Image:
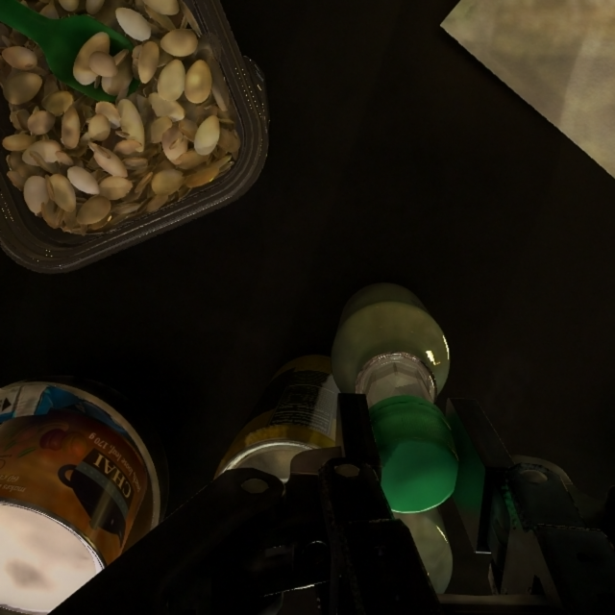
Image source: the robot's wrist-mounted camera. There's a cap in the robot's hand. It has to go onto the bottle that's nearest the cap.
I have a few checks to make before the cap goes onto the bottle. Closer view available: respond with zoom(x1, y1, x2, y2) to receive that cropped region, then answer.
zoom(320, 320, 490, 490)
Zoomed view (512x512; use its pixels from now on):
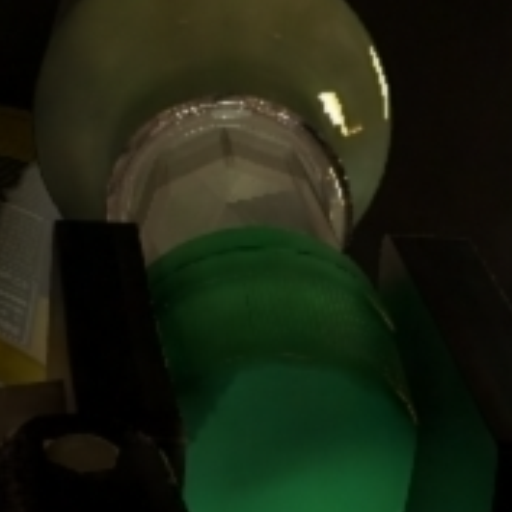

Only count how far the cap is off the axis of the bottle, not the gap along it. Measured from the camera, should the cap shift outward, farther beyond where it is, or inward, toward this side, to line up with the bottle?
Inward

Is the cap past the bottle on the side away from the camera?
Yes

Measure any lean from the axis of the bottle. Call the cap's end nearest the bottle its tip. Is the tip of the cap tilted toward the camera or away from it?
toward

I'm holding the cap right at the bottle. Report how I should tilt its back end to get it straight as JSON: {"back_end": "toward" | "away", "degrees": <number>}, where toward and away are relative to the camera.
{"back_end": "toward", "degrees": 19}

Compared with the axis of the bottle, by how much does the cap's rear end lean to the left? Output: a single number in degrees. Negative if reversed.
-1

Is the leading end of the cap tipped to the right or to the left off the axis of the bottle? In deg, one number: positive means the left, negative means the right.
1
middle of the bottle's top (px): (235, 257)
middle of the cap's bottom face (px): (247, 339)
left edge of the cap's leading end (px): (111, 361)
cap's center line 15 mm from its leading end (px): (269, 448)
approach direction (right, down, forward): [0.09, -0.13, 0.99]
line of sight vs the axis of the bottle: 16 degrees
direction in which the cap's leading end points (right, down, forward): [0.01, -0.44, 0.90]
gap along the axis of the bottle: 18.9 mm
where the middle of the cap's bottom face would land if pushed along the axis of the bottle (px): (236, 279)
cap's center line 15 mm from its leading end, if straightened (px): (257, 396)
